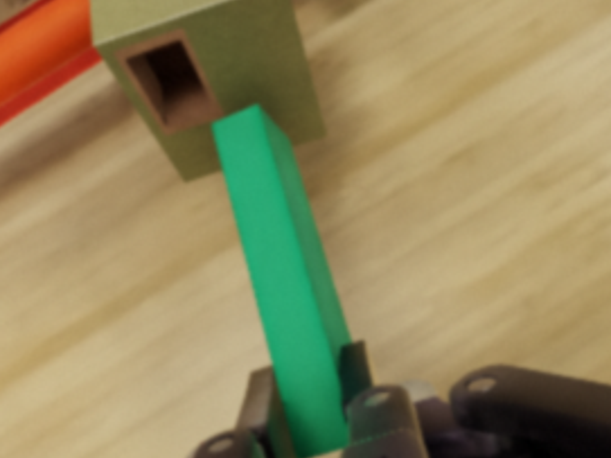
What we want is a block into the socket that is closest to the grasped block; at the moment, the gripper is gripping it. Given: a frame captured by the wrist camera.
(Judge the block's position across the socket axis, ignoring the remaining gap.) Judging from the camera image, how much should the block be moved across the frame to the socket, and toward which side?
20 mm toward the left
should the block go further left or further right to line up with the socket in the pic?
further left
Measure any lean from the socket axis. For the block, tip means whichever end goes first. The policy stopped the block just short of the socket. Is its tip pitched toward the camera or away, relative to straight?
Its tip is pitched toward the camera.
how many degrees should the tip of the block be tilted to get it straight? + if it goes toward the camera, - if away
-14°
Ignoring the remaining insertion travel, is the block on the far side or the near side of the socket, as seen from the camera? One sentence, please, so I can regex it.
It is on the far side.
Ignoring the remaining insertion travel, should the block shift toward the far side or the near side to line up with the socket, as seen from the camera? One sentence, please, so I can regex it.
It should shift toward the near side.
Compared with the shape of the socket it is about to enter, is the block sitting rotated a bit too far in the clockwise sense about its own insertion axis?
No
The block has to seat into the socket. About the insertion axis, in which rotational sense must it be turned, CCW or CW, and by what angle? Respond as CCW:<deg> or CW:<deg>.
CW:10
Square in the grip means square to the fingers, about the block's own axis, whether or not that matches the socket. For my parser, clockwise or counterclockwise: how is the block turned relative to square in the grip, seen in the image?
counterclockwise
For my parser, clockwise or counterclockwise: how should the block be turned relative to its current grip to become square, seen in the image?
clockwise
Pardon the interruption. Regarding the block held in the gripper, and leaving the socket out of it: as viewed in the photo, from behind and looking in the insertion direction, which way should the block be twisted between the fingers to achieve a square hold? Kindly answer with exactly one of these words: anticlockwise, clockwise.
clockwise
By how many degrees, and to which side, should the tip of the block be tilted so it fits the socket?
2° to the right
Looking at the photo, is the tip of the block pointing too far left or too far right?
It's pointing too far left.
